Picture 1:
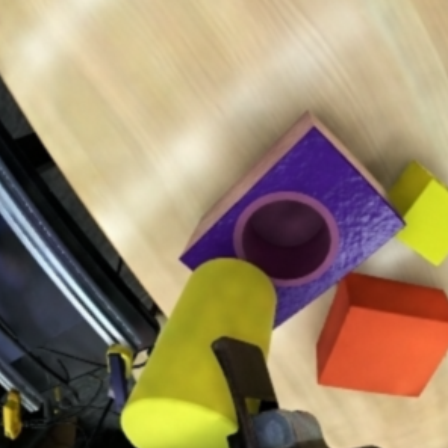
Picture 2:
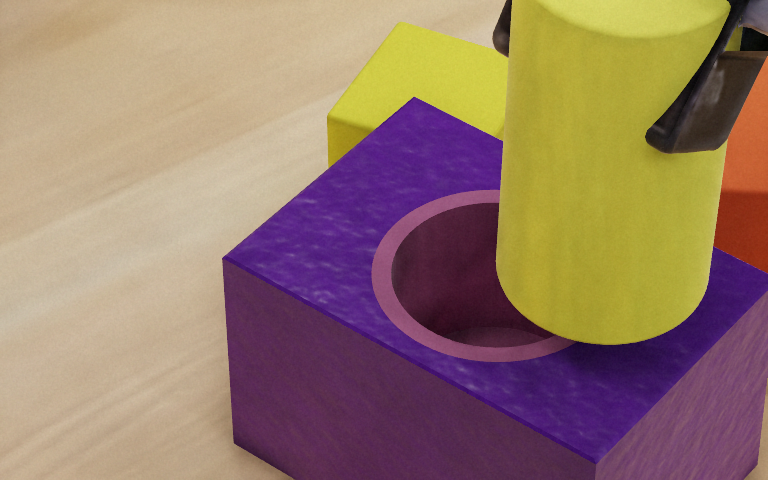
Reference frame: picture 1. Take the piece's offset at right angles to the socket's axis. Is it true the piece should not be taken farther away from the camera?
Yes
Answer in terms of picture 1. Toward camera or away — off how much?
19 mm away from the camera.
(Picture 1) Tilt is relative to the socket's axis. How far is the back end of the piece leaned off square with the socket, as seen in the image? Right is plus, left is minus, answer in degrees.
-1.9°
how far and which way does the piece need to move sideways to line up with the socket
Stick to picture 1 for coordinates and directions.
21 mm right
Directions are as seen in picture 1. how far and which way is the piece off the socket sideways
21 mm left
